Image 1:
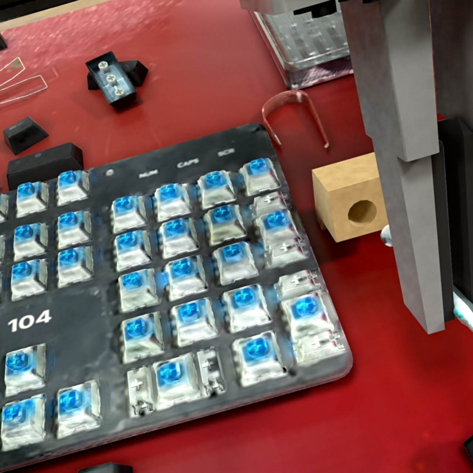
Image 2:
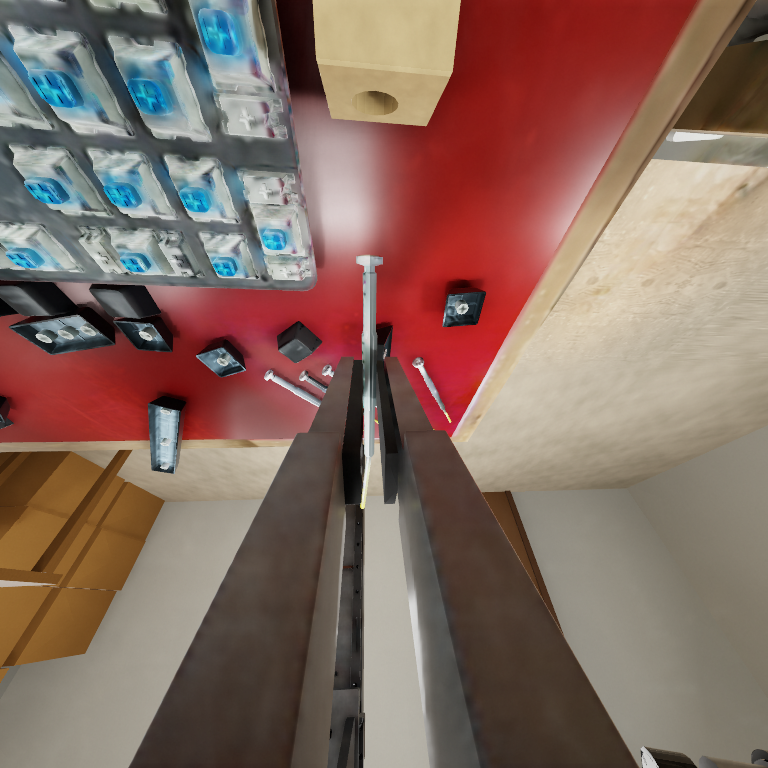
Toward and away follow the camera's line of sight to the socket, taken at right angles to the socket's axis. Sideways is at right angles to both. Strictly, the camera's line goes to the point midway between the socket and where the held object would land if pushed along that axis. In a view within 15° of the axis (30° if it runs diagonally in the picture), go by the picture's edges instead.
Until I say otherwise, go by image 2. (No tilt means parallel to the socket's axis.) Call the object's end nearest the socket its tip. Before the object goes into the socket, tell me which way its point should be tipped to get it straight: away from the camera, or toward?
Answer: Toward
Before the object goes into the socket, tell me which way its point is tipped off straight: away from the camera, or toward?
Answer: Away
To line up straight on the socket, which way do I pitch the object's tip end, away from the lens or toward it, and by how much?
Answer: Toward the lens, 3°
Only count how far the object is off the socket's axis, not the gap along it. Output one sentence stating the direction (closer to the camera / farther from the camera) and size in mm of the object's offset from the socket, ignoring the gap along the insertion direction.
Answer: The object is 8.9 mm closer to the camera.
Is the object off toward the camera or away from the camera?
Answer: toward the camera
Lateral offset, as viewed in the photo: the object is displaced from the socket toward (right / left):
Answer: Left
